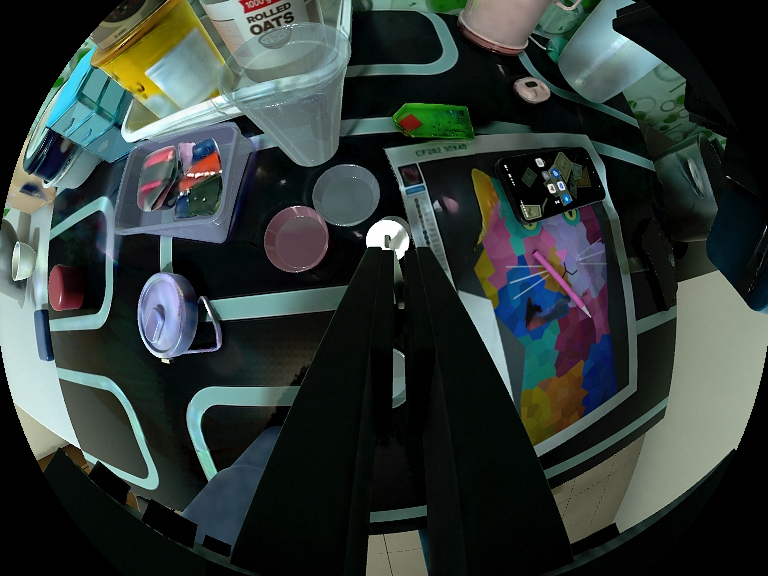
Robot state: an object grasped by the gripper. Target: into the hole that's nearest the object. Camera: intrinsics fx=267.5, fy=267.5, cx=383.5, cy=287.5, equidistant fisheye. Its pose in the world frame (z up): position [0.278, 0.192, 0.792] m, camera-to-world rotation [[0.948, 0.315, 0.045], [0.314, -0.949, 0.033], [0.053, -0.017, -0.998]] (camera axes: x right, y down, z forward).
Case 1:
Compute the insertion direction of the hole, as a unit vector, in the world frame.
[0.06, 0.39, -0.92]
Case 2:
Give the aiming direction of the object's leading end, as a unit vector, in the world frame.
[-0.03, 0.28, -0.96]
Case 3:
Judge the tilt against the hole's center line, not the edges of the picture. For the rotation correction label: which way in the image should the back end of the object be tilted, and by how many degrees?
Left, 6.8°
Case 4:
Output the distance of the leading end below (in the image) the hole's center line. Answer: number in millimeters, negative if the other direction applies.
3.3
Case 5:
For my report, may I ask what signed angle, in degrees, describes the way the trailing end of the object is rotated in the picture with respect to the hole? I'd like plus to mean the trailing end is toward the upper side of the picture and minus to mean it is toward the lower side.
+5.2°
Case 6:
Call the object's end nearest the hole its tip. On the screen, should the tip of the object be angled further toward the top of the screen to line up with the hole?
Yes
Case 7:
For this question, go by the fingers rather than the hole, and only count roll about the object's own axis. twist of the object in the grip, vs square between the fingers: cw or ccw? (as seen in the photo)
ccw
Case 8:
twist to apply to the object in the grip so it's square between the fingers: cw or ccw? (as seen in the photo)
cw
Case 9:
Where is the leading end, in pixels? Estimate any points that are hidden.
(392, 248)
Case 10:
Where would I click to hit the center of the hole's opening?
(387, 241)
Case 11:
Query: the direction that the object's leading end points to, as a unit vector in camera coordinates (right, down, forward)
[0.01, -0.25, 0.97]
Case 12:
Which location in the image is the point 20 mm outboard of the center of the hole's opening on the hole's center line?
(383, 247)
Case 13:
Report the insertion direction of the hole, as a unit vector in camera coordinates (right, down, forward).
[0.13, -0.34, 0.93]
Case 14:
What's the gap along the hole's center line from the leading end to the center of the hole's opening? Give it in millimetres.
Unclear when looking along the axis: roughly 0 to 17 mm. A look from the side would help.
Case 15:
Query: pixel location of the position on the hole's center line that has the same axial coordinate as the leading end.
(386, 243)
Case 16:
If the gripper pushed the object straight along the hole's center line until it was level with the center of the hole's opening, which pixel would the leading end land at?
(393, 246)
